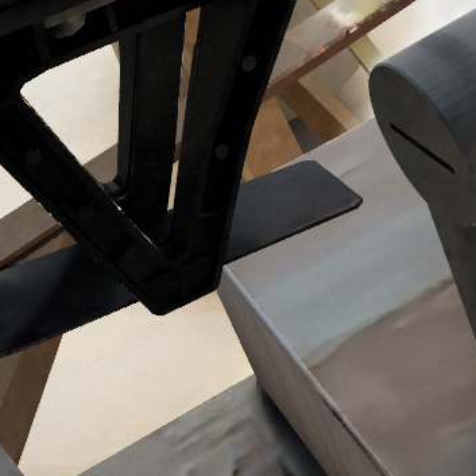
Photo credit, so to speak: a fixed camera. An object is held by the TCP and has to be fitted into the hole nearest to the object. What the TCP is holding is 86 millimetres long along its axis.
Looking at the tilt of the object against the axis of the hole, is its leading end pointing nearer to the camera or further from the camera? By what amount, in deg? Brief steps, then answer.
If it were straight, the object would be seen about 75° from end-on
It's seen about 69° from end-on
Its rear end leans 75 - 69 = 6° nearer to the camera, so its leading end points further from the camera
Answer: further, 6°

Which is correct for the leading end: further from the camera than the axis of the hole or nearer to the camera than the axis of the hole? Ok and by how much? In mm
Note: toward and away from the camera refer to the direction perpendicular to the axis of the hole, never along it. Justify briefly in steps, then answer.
Leading end at (338,180), hole at (420,147)
Gap along the axis ≈ 19.3 mm
Pushed straight in, it lands at (417,134)
Its miss has a component of 3.9 px nearer to the camera
Scale that way ≈ 1.61 px/mm
Offset = 3.9 / 1.61 = 2.4 mm
Answer: nearer, 2.4 mm

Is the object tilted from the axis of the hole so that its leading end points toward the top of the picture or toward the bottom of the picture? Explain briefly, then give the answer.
Leading end at (338,180)
50 mm back along its center line: (108,271)
If it were straight, that would be at (121,308)
The difference has a component of 38.4 px toward the top of the picture
At about 5.29 px/mm, that's 38.4 / 5.29 = 7.3 mm
Its rear end leans asin(7.3 / 50) = 8° that way, so its leading end points toward the bottom of the picture
Answer: down

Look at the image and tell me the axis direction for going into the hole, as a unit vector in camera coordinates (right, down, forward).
[0.84, -0.47, 0.26]

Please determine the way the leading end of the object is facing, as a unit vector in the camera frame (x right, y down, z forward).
[0.88, -0.32, 0.34]

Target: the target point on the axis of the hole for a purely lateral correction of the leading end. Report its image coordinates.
(343,193)

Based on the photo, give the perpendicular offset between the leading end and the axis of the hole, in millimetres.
3.6 mm
